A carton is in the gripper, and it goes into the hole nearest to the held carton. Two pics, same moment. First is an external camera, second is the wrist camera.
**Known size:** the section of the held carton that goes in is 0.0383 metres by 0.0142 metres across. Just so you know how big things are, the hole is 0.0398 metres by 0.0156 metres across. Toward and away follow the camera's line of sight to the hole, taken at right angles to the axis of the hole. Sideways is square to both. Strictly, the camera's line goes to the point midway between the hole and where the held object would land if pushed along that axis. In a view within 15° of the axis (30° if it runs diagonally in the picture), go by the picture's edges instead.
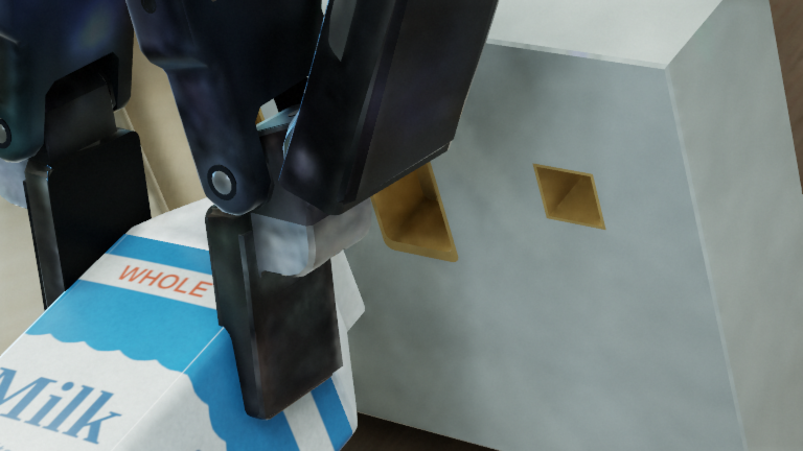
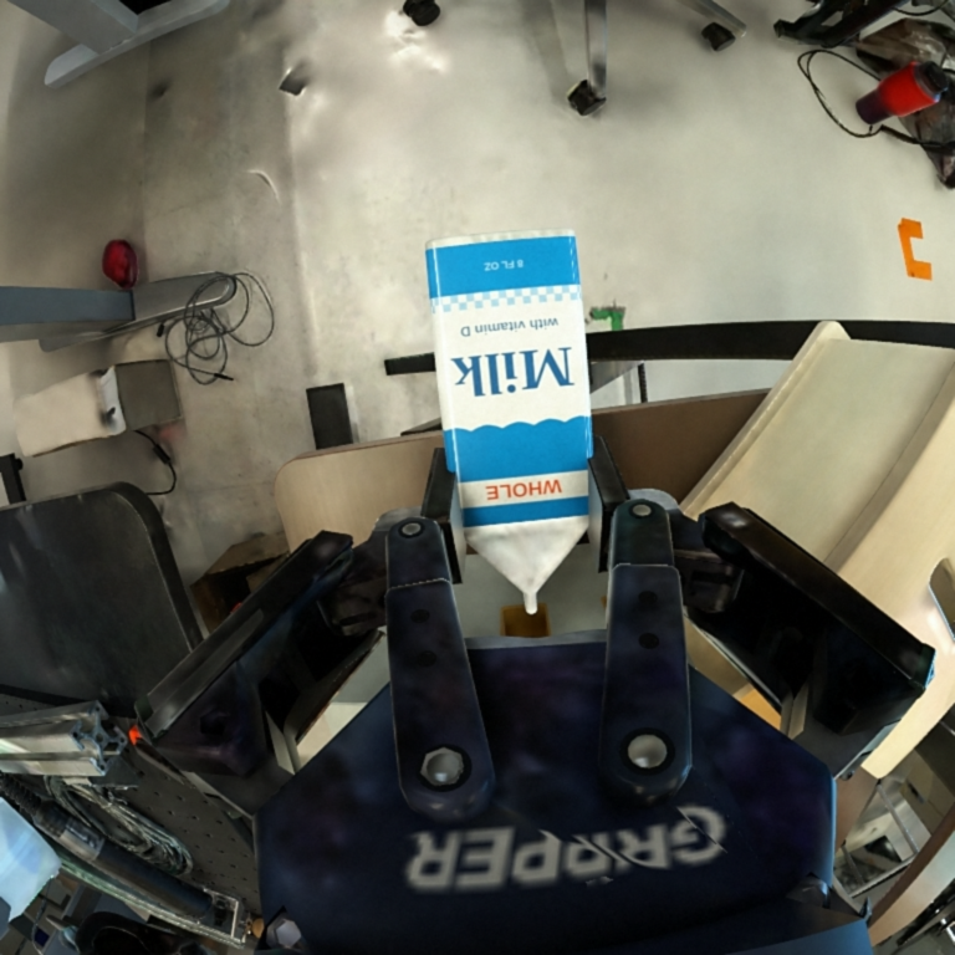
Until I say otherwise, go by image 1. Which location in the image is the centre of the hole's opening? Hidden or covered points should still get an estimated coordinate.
[394, 163]

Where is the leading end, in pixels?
[333, 231]

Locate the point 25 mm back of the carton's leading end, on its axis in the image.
[252, 318]

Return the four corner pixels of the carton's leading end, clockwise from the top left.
[295, 148], [309, 151], [369, 309], [355, 306]

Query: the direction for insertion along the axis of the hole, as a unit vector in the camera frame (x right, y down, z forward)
[0.54, -0.60, 0.59]

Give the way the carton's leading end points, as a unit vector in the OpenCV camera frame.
[0.54, -0.61, 0.57]

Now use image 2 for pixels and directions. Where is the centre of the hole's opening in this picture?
[525, 637]

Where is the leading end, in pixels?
[527, 586]

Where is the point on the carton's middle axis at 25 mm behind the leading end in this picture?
[521, 514]

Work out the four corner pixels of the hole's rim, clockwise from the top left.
[503, 609], [544, 605], [553, 671], [502, 675]

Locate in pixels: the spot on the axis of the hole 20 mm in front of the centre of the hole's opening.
[521, 586]

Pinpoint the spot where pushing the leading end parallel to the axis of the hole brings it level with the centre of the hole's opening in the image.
[530, 633]

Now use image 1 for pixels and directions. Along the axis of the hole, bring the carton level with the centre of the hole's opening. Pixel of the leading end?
[389, 170]

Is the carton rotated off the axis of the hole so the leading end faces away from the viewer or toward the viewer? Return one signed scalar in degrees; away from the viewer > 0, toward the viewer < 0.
-1

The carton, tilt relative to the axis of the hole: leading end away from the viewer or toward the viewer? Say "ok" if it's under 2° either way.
ok

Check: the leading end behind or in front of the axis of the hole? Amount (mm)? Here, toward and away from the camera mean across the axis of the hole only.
2.8 mm behind

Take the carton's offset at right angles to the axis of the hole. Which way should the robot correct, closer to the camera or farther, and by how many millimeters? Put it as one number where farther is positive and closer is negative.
-2.8 mm

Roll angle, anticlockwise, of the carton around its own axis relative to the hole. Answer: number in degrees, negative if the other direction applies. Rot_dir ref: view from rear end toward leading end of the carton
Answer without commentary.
2

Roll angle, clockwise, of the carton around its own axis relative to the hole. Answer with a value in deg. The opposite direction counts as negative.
-2

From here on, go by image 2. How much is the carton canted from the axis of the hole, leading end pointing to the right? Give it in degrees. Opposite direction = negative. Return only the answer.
-1

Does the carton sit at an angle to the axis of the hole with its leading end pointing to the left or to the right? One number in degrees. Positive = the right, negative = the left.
-1
